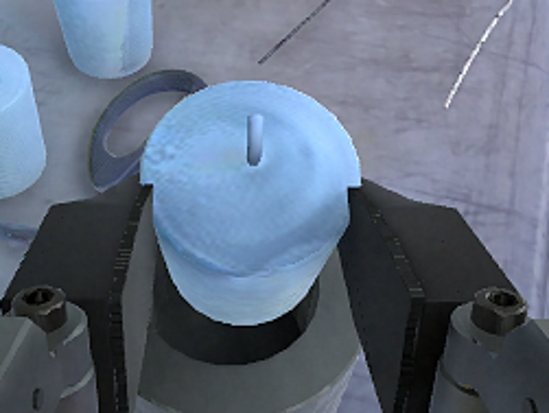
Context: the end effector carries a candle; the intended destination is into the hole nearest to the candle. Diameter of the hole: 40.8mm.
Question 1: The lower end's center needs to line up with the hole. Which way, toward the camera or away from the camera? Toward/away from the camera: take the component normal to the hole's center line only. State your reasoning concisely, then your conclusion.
Lower end at (242, 255), hole at (229, 282)
Gap along the axis ≈ 4.1 mm
Pushed straight in, it lands at (242, 265)
Its miss has a component of 17.0 px away from the camera
Scale that way ≈ 3.71 px/mm
Offset = 17.0 / 3.71 = 4.6 mm
=> Toward
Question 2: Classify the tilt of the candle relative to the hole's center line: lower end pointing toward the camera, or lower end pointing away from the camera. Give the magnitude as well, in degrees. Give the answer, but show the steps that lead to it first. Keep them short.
If it were straight, the candle would be seen about 33° from end-on
It's seen about 21° from end-on
Its top leans 33 - 21 = 12° toward the camera, so its lower end points away from the camera
=> Away, 12°
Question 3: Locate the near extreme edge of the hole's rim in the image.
(224, 366)
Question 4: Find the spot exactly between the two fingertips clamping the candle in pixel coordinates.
(245, 182)
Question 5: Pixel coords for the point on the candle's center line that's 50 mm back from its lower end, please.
(253, 140)
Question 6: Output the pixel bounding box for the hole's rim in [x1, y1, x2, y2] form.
[138, 210, 320, 365]
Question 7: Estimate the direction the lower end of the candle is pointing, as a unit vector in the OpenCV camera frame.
[-0.03, 0.39, 0.92]
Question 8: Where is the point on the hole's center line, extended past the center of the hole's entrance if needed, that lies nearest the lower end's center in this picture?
(230, 272)
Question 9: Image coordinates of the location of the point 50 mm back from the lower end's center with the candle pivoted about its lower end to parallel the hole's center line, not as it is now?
(253, 90)
